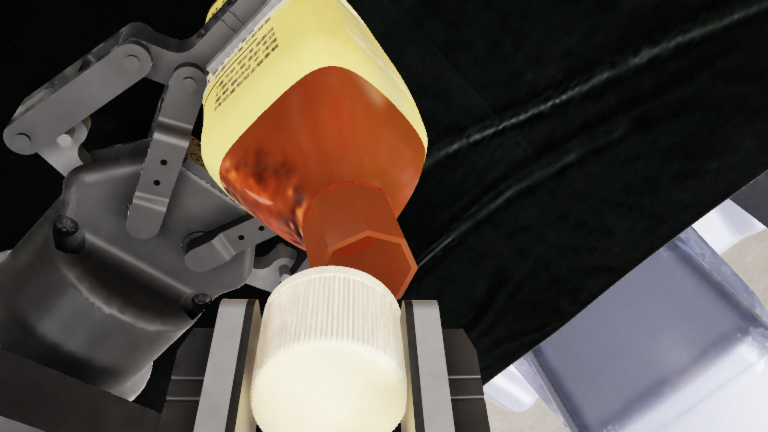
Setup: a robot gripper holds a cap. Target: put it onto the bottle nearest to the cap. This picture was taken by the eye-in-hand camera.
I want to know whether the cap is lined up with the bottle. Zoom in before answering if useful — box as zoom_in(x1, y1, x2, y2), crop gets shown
zoom_in(120, 112, 440, 432)
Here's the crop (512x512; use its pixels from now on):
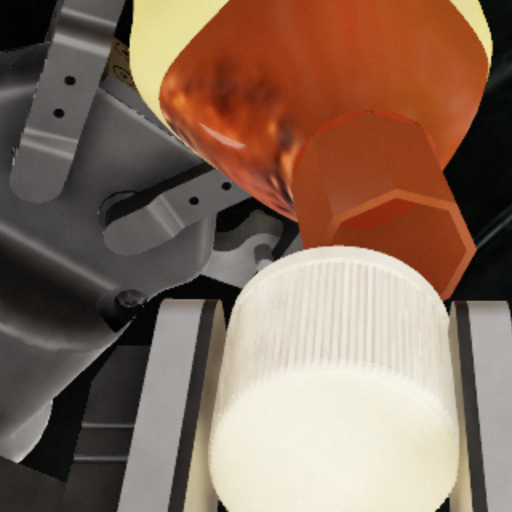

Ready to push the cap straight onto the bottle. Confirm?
Not yet. Tilt the cap's rear end 9.6° to the right and 8.8° away from the viewer, pivoting on its leading end. Move the cap 10 mm to the right and 4 mm toward the viewer. Then slide it straight on.
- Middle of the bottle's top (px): (394, 259)
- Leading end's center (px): (342, 336)
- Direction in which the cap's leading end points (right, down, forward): [-0.04, -0.46, 0.89]
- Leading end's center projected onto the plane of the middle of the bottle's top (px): (333, 302)
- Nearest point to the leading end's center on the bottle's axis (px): (405, 292)
